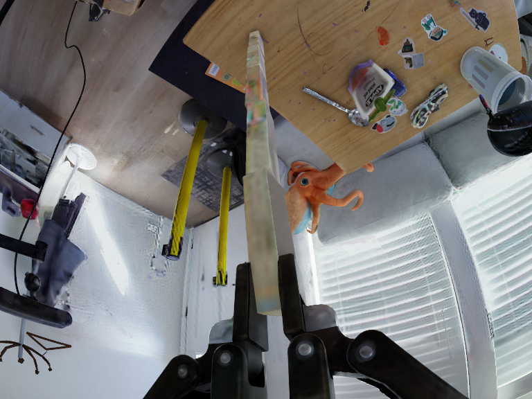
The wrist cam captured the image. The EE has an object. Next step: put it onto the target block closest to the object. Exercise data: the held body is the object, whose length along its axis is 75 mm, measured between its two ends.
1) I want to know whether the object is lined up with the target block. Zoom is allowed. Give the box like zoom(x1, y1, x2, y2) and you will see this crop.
zoom(130, 110, 390, 370)
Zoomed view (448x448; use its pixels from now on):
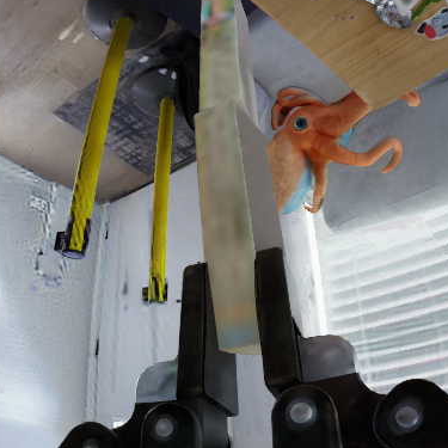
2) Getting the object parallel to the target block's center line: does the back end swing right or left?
Left
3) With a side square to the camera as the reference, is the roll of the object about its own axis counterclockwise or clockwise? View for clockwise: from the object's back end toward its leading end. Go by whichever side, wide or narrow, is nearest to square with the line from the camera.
Counterclockwise
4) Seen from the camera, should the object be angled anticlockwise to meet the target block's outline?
No
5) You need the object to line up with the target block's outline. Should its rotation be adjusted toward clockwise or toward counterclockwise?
It should be adjusted toward clockwise.
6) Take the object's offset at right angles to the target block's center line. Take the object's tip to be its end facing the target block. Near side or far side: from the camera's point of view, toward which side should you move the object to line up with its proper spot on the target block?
Far side
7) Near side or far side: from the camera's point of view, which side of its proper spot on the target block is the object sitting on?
Near side
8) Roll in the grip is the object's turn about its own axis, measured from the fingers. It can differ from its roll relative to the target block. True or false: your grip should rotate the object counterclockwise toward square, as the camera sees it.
False
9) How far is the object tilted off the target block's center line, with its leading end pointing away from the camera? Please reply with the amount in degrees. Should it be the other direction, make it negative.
-0.2
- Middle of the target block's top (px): (231, 127)
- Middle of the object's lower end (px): (230, 125)
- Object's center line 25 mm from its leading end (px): (238, 187)
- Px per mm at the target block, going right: 2.8
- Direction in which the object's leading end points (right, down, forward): [-0.10, -0.82, 0.57]
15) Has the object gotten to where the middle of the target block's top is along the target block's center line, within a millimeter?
Yes
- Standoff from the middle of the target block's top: 0.9 mm
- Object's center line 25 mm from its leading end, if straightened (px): (233, 187)
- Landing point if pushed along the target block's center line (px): (230, 123)
